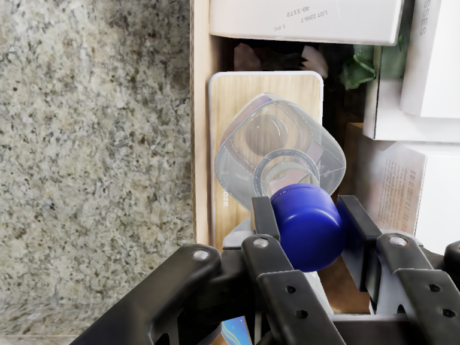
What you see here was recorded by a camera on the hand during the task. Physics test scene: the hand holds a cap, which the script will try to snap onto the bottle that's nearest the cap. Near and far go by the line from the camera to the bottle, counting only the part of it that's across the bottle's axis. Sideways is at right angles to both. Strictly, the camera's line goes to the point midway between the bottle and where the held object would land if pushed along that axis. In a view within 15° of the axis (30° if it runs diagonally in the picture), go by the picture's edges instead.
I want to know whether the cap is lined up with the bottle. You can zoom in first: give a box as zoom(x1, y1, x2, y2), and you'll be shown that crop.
zoom(230, 130, 370, 270)
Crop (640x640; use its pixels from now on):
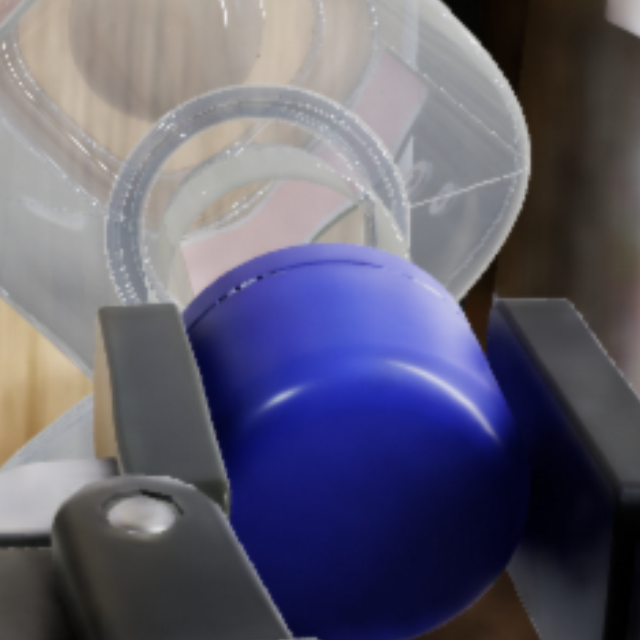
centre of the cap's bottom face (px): [315, 387]
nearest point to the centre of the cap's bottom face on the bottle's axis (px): [288, 305]
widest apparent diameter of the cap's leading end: 328 px
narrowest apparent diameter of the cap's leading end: 278 px
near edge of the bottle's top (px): [229, 170]
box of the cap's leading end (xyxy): [152, 240, 477, 523]
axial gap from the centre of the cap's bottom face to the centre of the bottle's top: 5.6 mm
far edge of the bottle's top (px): [331, 404]
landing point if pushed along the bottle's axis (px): [307, 368]
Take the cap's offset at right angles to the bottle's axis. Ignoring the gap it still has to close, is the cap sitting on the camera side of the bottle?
No
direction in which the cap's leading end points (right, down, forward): [-0.01, -0.41, 0.91]
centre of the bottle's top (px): [281, 289]
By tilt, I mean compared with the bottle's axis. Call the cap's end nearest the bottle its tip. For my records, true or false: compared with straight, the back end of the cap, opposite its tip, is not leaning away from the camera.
False
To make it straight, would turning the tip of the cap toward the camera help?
No
